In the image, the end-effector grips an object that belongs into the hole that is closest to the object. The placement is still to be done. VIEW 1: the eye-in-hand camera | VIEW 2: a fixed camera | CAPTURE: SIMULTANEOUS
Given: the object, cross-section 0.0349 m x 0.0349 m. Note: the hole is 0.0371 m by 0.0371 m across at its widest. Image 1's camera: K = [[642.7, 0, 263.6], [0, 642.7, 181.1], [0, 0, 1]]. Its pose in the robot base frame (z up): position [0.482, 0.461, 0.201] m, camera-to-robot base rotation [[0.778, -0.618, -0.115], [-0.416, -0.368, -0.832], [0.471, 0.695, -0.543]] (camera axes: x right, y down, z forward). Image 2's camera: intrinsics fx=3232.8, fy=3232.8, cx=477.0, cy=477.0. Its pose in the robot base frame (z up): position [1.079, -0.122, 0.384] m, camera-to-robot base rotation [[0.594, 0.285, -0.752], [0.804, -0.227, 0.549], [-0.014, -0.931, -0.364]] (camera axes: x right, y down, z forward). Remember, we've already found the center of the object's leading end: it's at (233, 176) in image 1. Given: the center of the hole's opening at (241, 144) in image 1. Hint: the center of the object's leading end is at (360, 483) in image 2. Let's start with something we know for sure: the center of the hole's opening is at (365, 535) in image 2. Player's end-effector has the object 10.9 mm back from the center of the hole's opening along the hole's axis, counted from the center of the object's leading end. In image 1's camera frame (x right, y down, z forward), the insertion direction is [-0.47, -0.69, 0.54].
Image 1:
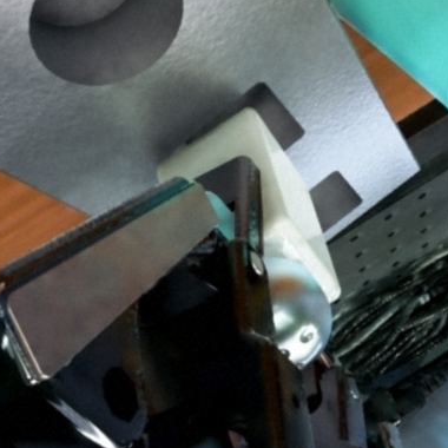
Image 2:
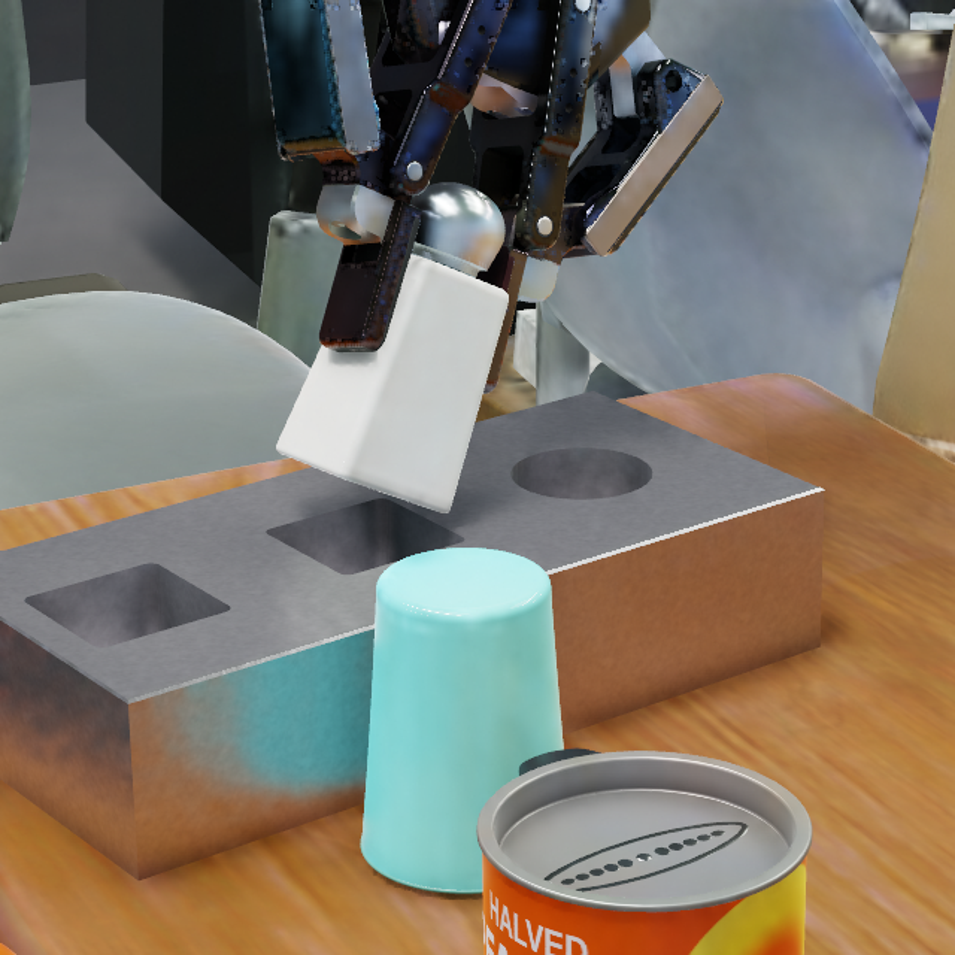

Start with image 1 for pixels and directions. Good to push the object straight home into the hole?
No. Swing the object's back end 8 degrees to the right and 28 degrees away from the viewer, pivoting on its leading end. Roll it 4 degrees anticlockwise, as seen from its back end. Move the object 7.7 mm to the right and 2.9 mm away from the viewer. Then push it straight in.
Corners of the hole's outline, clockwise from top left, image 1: (166, 157), (261, 79), (307, 133), (223, 199)
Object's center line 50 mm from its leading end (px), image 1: (259, 271)
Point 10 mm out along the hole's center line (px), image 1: (255, 165)
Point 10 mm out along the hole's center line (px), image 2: (363, 498)
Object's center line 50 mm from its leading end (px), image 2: (429, 295)
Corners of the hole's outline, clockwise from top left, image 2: (261, 531), (383, 496), (469, 540), (345, 576)
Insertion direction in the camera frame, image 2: [0.01, 0.93, 0.36]
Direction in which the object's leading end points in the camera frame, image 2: [-0.34, 0.94, 0.01]
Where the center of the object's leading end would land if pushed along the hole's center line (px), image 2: (362, 523)
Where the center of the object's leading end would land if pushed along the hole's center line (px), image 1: (218, 153)

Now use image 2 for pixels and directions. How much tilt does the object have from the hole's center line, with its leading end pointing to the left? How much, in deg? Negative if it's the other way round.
22

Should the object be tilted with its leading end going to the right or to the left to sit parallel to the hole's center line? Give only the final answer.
Right
